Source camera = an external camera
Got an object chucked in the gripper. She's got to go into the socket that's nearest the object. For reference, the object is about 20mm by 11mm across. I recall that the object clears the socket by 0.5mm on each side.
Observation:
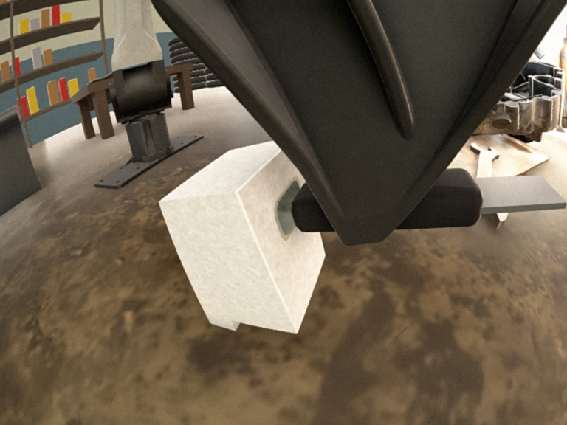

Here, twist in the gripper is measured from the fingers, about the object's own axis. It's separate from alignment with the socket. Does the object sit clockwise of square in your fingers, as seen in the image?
Yes

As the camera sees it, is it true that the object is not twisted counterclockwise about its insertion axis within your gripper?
Yes

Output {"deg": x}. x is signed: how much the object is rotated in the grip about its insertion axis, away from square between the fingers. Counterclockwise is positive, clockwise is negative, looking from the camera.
{"deg": -6}
